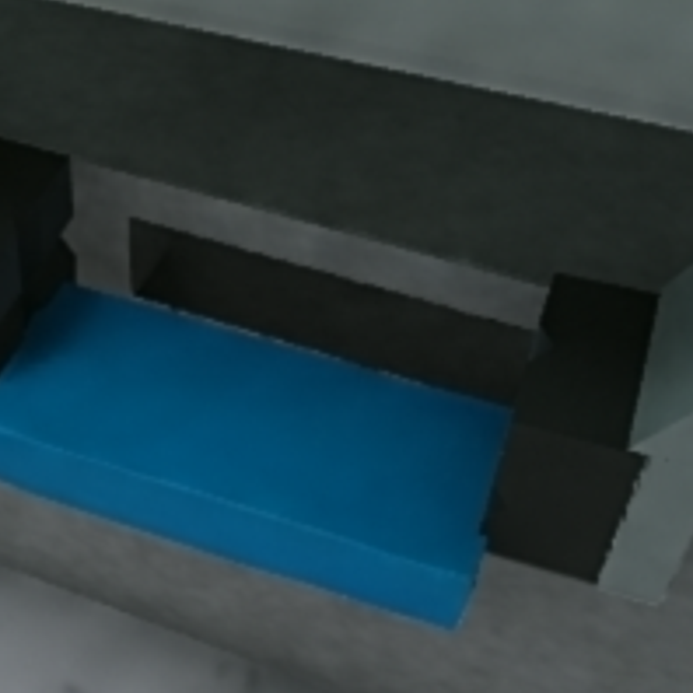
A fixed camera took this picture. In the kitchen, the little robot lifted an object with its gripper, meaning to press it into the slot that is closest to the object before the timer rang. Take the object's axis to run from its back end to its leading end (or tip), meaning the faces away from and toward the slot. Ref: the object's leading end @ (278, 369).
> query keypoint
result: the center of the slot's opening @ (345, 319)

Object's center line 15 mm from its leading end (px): (222, 484)
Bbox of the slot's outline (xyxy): [127, 215, 598, 429]
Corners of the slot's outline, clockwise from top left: (127, 215), (598, 348), (573, 429), (130, 295)
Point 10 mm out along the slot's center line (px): (308, 385)
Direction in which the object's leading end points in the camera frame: [0.37, -0.66, 0.65]
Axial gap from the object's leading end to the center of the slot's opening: 12.9 mm
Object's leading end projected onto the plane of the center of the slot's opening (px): (328, 285)
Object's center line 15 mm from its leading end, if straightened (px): (211, 483)
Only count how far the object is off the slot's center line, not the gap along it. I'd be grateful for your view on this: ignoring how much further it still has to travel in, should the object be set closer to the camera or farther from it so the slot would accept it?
farther
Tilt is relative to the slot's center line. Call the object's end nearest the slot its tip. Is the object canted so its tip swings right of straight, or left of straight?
Left
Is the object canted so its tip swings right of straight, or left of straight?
Left
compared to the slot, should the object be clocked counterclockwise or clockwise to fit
counterclockwise
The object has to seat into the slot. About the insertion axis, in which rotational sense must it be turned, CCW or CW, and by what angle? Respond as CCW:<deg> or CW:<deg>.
CCW:2
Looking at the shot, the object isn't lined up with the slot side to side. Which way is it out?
Left
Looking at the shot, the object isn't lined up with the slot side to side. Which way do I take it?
Right
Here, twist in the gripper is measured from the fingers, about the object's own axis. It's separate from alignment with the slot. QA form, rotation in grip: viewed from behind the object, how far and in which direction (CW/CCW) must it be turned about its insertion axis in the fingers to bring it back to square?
2° CCW
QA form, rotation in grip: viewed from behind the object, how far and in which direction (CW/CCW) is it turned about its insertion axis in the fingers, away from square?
2° CW
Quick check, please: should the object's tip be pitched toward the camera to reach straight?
Yes
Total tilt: 4 degrees
